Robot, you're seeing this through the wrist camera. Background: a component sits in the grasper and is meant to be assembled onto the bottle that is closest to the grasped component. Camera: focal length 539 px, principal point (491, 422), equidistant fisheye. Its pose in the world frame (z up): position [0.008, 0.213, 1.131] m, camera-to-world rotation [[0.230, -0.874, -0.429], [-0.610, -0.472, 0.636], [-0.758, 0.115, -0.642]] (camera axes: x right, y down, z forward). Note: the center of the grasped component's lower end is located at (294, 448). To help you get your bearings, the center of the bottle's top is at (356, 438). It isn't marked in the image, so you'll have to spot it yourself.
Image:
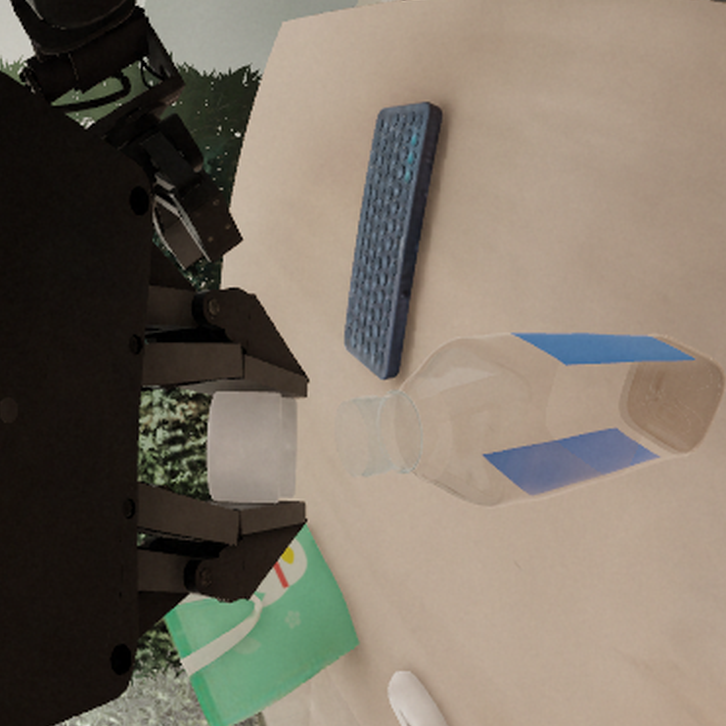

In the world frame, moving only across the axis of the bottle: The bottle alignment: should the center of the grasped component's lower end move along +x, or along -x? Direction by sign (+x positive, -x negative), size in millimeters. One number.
-4.2
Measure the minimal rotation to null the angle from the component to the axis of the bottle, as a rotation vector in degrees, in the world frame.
[19, 1, 0]
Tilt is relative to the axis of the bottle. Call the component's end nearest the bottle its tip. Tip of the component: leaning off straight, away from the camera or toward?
Toward
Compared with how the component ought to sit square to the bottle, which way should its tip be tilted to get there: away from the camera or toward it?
Away from the camera
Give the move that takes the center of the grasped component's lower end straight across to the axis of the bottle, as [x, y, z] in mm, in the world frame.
[-4.2, 6.8, 0.0]
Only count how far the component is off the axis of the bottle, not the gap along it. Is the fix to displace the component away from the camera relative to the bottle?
Yes
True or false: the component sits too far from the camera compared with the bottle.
False
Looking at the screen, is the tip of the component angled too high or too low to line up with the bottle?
Too low
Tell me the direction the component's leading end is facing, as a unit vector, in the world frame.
[0.01, -0.32, -0.95]
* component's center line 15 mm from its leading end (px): (244, 446)
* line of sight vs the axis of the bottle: 64°
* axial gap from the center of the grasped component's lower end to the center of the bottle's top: 24.5 mm
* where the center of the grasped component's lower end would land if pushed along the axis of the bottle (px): (367, 437)
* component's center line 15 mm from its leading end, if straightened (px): (246, 455)
